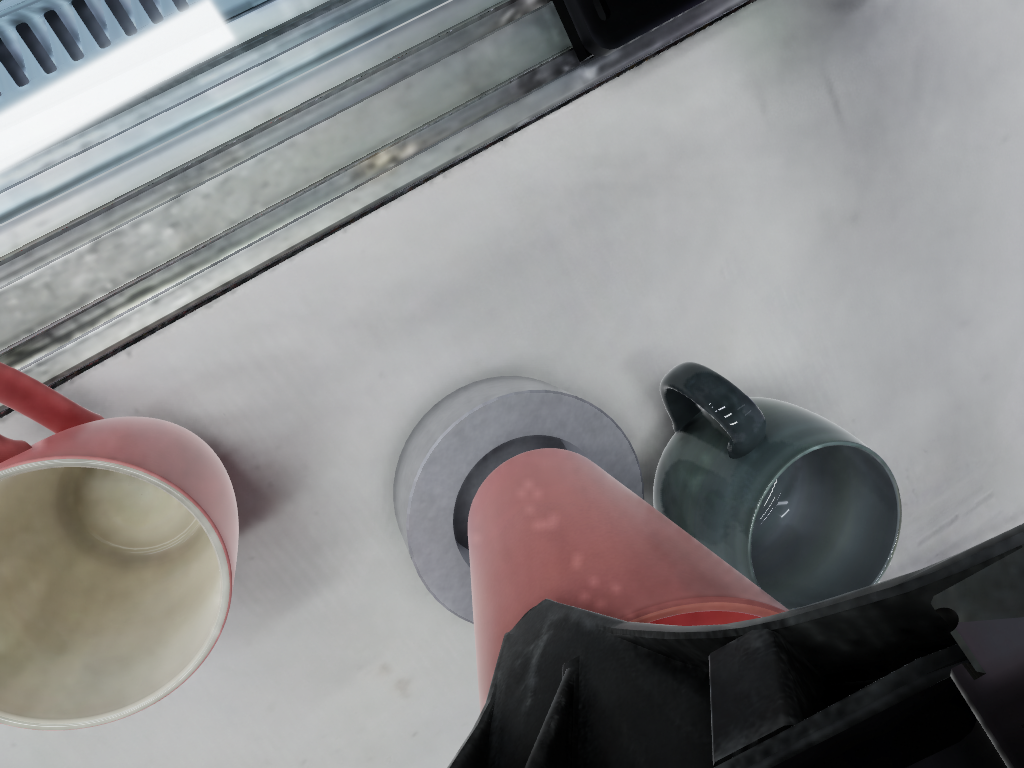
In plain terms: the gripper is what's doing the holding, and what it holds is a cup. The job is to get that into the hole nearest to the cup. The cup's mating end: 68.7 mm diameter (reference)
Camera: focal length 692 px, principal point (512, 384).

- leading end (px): (541, 517)
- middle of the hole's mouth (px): (532, 513)
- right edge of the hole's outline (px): (605, 505)
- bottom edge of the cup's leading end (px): (539, 584)
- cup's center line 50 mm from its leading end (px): (577, 583)
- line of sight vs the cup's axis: 29.6°
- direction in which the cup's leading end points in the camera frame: [-0.20, -0.26, 0.94]
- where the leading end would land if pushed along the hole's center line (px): (522, 497)
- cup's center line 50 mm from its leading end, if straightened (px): (592, 568)
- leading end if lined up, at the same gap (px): (552, 534)
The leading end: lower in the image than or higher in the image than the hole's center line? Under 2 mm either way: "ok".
higher
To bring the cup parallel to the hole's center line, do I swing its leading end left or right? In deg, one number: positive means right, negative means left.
-5.8
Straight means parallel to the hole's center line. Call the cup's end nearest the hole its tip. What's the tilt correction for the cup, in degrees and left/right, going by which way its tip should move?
5.8° left
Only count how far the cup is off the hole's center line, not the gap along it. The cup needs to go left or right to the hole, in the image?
Right
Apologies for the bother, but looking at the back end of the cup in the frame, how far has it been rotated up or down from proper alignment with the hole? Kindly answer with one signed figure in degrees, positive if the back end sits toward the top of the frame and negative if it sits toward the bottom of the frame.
-5.6°
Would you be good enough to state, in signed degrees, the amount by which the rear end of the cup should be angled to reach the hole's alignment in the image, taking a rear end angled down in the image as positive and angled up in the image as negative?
-5.6°
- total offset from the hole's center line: 9.1 mm
